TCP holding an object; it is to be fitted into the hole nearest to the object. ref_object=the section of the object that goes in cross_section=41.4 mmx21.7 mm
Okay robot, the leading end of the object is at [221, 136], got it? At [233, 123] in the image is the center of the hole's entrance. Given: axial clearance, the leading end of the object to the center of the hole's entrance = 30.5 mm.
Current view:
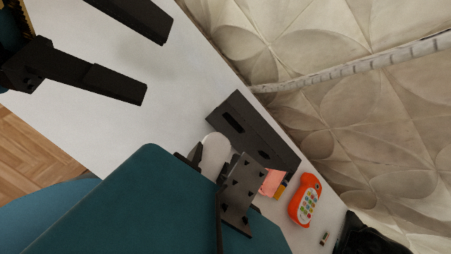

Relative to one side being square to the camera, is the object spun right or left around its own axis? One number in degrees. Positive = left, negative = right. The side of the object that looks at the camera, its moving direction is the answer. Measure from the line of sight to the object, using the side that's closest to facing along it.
-18
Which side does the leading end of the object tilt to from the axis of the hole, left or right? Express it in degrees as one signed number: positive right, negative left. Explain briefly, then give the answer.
Leading end at [221, 136]
50 mm back along its center line: [205, 165]
If it were straight, that would be at [199, 161]
The difference has a component of 6.7 px right
At about 0.72 px/mm, that's 6.7 / 0.72 = 9.3 mm
Its rear end leans asin(9.3 / 50) = 11° that way, so its leading end points left
Answer: -11
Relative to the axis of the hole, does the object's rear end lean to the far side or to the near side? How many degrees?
11° to the near side
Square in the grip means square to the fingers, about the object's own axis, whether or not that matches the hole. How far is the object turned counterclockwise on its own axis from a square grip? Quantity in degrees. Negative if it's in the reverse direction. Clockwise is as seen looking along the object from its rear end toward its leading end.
+1
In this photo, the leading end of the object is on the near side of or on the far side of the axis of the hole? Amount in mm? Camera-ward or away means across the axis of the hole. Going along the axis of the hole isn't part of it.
Hard to tell from this view: somewhere between 4.0 mm to the near side and 13.0 mm to the far side. I'd look again from closer, or from another side.
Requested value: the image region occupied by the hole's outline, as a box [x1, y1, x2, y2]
[222, 112, 245, 133]
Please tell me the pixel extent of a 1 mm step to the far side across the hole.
0.3
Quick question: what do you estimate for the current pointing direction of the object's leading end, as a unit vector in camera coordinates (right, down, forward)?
[0.42, -0.74, 0.53]
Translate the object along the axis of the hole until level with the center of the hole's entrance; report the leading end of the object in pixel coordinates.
[233, 123]
